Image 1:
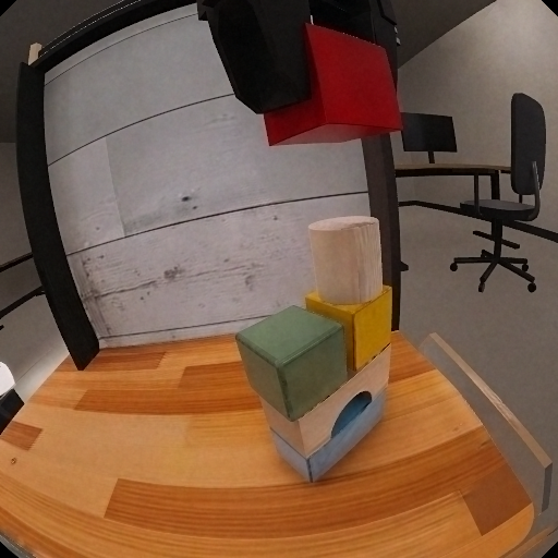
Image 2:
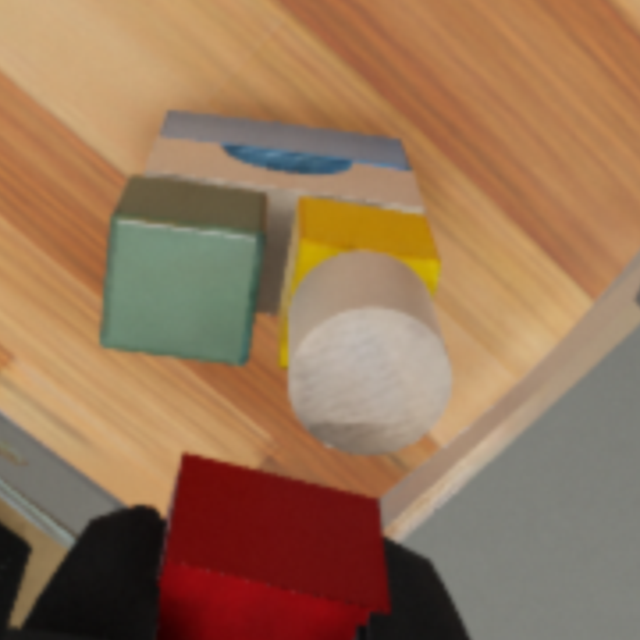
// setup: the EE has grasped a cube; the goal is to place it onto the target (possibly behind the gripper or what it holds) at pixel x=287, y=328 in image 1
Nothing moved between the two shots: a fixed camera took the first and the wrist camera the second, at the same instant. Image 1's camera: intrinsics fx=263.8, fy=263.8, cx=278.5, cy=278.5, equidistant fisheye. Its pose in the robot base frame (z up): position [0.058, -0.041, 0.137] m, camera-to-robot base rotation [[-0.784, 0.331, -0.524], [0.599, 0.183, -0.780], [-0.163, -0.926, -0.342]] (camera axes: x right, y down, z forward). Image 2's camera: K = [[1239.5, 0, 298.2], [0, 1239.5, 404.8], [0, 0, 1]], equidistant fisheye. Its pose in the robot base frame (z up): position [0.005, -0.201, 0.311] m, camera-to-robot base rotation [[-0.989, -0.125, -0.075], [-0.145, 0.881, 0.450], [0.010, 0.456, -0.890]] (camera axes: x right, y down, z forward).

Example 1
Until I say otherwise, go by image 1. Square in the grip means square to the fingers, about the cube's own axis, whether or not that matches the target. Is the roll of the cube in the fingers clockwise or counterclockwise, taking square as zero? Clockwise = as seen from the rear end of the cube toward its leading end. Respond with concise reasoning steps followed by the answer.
Across its leading end, its midline runs from x=293, y=136 to x=369, y=136
Square in the fingers, that would run from x=297, y=134 to x=364, y=137
So it's rolled about 7° clockwise
Answer: Clockwise
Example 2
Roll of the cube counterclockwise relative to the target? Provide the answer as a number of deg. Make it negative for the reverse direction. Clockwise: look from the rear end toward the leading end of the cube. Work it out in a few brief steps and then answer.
Across its leading end, its midline runs from x=293, y=136 to x=369, y=136
Matched to the target, that would run from x=297, y=134 to x=364, y=137
So it's rolled about 7° clockwise
Answer: -7
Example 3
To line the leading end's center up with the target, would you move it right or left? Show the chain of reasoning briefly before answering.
Leading end at x=335, y=135, target at x=287, y=328
Gap along the axis ≈ 61.7 mm
Pushed straight on, it lands at x=354, y=319
Its miss has a component of 68.2 px right
Scale that way ≈ 2.81 px/mm
Offset = 68.2 / 2.81 = 24.3 mm
Answer: Left
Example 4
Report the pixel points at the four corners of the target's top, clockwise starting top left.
x=232, y=332, x=293, y=302, x=345, y=322, x=278, y=365
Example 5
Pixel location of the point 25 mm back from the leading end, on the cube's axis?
x=320, y=62
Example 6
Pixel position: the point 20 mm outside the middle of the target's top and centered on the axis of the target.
x=278, y=276
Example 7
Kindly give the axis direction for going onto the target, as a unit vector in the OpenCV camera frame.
[0.16, 0.93, 0.34]
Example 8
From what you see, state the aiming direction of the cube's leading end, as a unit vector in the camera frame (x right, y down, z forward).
[0.17, 0.92, 0.35]
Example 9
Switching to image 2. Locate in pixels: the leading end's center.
x=258, y=550
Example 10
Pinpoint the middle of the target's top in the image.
x=180, y=294
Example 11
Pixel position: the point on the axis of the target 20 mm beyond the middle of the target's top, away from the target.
x=171, y=335
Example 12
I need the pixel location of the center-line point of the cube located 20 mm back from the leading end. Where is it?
x=254, y=628
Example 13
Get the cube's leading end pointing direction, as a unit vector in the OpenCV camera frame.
[0.00, -0.46, 0.89]
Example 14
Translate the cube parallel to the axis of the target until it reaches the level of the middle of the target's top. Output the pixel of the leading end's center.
x=263, y=378
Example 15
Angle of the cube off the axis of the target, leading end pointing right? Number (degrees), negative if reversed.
1
